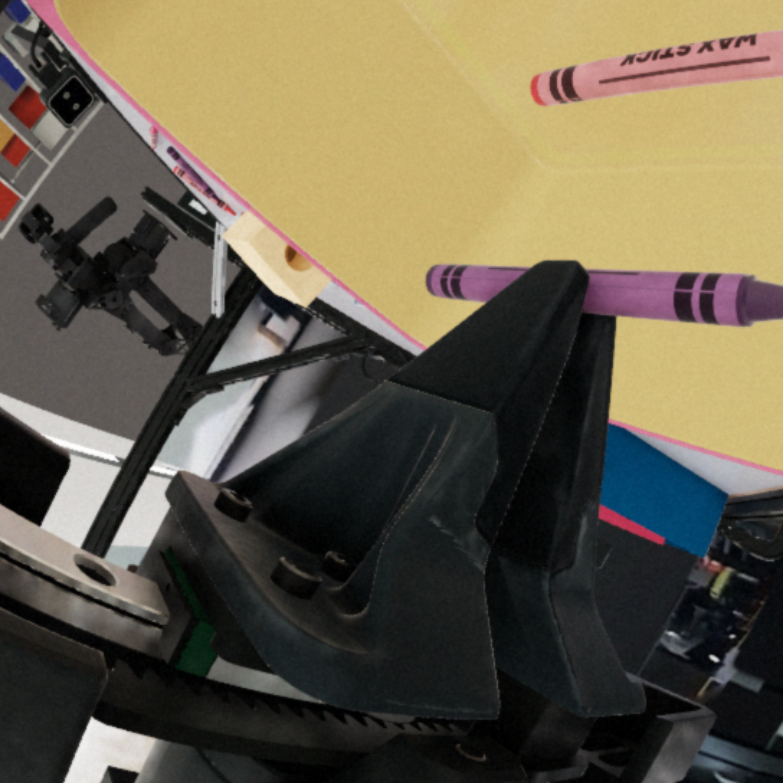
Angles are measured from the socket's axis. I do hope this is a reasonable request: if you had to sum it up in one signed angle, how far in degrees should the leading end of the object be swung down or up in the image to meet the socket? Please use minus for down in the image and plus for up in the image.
+5°
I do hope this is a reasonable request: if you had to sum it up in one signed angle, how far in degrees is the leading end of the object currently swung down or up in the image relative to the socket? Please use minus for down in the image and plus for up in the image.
-5°
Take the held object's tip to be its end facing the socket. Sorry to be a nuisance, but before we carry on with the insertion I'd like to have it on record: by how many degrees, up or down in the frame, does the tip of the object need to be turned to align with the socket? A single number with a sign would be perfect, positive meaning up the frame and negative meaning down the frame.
+5°
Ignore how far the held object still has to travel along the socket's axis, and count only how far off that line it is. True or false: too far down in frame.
False
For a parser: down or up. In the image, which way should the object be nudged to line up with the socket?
down
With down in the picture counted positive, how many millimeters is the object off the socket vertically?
-1 mm
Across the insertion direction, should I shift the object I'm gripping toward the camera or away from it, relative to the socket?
I should shift it toward the camera.
